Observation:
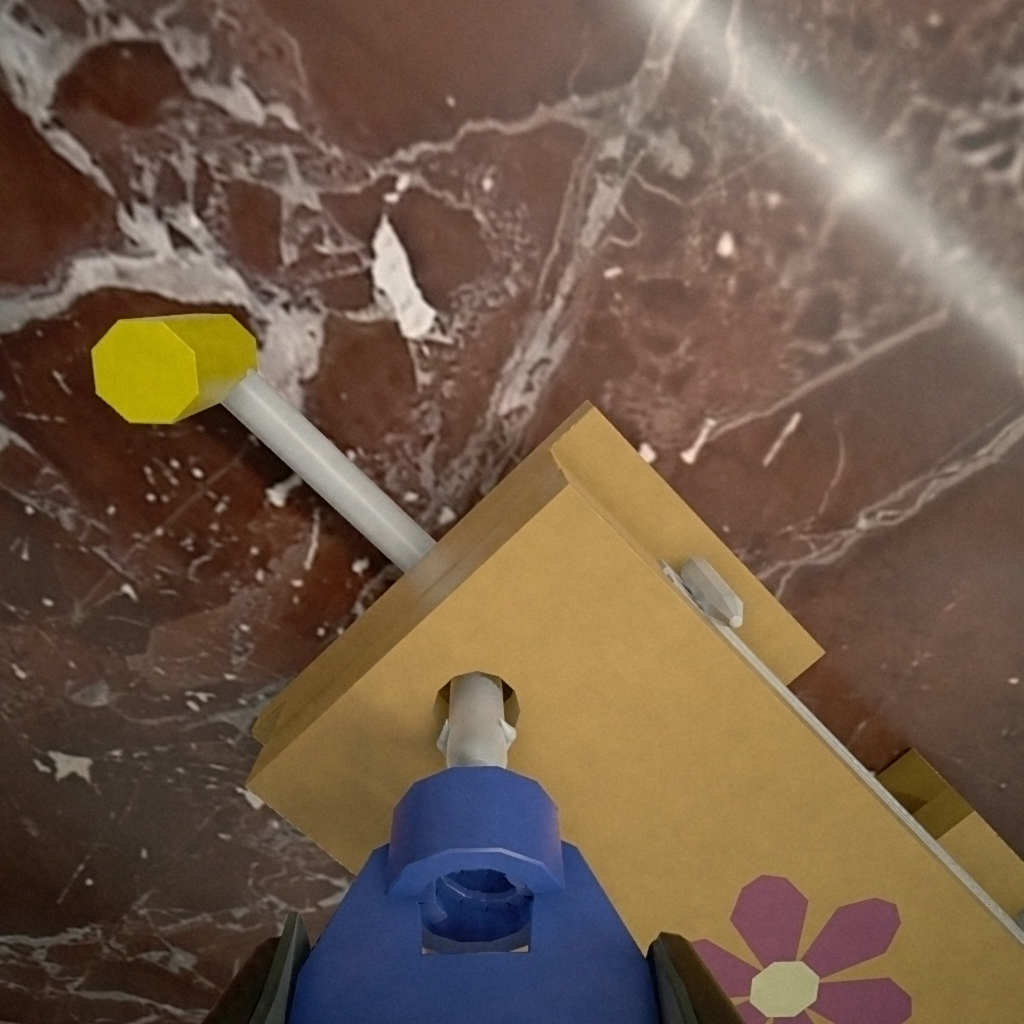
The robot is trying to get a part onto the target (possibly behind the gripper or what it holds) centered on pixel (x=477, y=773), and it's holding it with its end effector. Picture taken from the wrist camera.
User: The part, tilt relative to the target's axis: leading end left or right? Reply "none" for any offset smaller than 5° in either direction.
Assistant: none

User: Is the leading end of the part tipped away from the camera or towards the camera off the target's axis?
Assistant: Towards

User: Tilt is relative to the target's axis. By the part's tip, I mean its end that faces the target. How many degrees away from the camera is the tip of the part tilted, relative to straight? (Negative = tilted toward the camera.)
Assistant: -16°

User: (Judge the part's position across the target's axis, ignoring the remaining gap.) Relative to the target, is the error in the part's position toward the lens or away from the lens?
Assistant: Toward the lens

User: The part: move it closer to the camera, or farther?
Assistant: Farther

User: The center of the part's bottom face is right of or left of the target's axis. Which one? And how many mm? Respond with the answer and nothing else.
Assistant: 0.2 mm left

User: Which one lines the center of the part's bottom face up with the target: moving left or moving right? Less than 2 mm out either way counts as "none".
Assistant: none
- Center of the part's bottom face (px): (475, 818)
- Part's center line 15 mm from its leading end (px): (475, 929)
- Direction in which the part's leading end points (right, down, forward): [-0.03, -0.52, 0.85]
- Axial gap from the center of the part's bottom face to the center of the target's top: 14.3 mm
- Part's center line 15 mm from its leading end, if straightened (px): (476, 902)
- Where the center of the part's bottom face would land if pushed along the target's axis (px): (475, 758)
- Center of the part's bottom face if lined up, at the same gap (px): (477, 836)
